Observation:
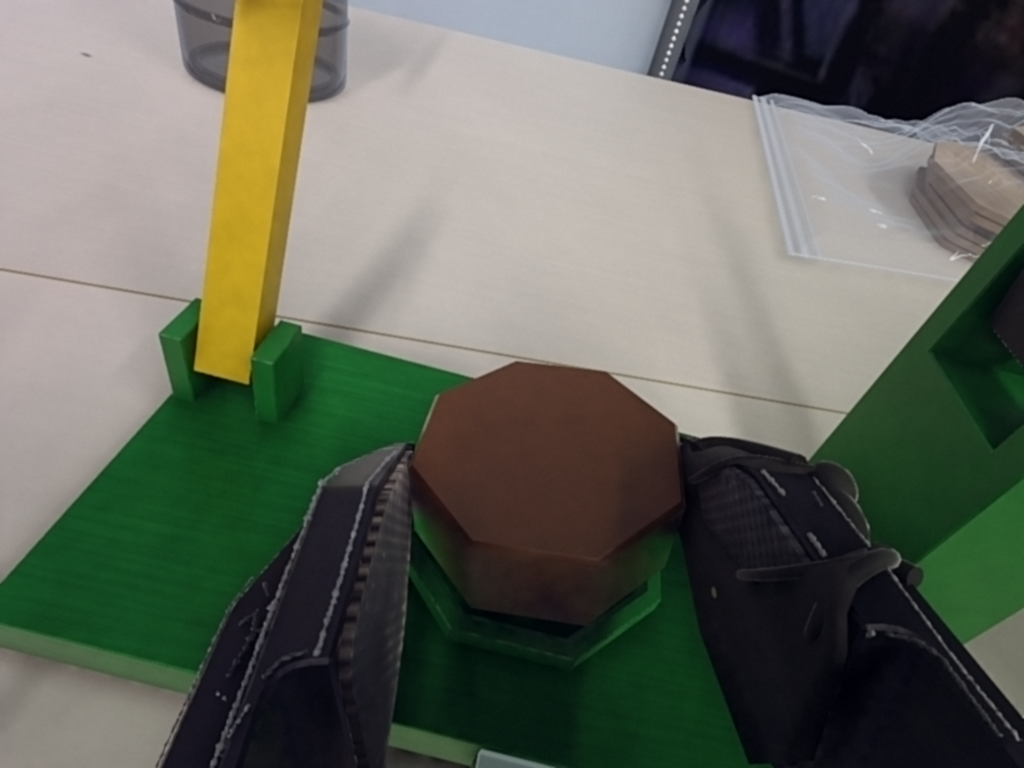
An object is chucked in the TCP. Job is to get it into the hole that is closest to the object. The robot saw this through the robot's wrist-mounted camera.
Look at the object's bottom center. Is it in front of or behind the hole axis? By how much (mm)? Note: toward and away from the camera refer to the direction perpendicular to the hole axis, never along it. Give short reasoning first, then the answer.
Bottom at (542, 510), hole at (533, 517)
Gap along the axis ≈ 10.4 mm
Pushed straight in, it lands at (530, 540)
Its miss has a component of 22.3 px toward the viewer
Scale that way ≈ 4.07 px/mm
Offset = 22.3 / 4.07 = 5.5 mm
Answer: 5.5 mm in front
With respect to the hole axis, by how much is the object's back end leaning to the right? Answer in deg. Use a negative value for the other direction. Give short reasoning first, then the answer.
Bottom at (542, 510)
10 mm back along its center line: (546, 474)
If it were straight, that would be at (556, 477)
The difference has a component of 10.2 px to the left
At about 5.71 px/mm, that's 10.2 / 5.71 = 1.8 mm
Its back end leans asin(1.8 / 10) = 10° that way, so its bottom points to the right
Answer: -10
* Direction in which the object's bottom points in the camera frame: [-0.03, 0.77, 0.64]
